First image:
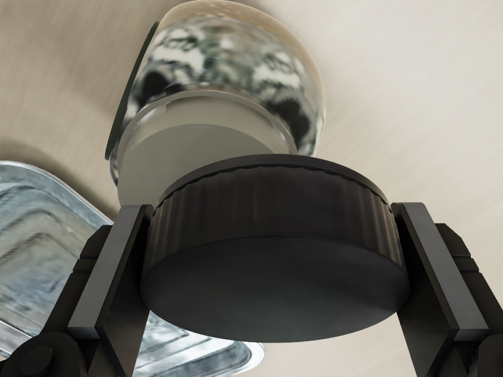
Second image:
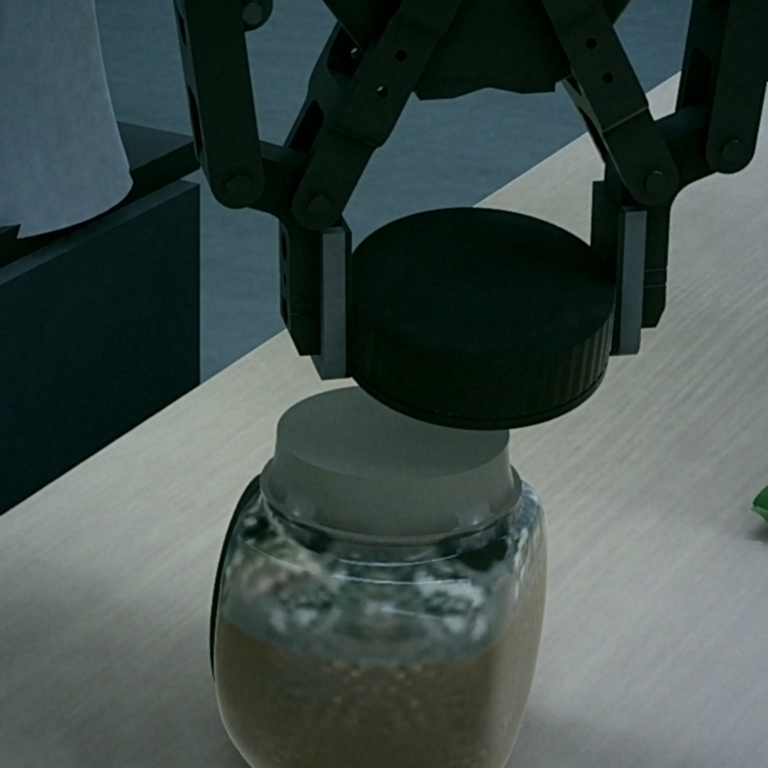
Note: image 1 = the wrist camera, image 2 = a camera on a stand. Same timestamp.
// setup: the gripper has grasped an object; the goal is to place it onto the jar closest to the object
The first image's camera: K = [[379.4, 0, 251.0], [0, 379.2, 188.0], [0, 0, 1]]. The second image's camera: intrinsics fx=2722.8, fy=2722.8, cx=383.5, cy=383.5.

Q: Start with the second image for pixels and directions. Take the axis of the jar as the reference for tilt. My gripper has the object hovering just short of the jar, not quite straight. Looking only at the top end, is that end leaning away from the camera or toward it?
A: Toward the camera.
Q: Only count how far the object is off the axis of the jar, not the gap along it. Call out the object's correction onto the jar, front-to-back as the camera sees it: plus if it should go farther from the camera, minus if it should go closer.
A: -8 mm
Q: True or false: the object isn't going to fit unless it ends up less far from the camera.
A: True
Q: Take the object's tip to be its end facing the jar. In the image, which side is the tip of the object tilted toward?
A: Left
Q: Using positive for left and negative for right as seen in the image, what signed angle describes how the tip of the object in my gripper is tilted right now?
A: 2°
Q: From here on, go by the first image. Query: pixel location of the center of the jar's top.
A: (206, 201)
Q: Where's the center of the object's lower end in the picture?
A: (270, 233)
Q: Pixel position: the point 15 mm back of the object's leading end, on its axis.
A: (271, 285)
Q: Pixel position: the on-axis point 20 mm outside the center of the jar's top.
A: (199, 248)
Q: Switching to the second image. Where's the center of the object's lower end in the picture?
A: (473, 348)
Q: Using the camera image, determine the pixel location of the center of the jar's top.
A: (393, 430)
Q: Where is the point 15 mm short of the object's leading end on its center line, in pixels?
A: (478, 296)
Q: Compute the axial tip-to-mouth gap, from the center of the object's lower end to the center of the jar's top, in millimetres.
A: 18 mm
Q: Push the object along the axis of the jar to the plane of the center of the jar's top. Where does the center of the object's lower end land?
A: (470, 419)
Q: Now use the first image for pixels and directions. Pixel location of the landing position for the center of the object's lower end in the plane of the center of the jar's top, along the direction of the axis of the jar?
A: (268, 192)
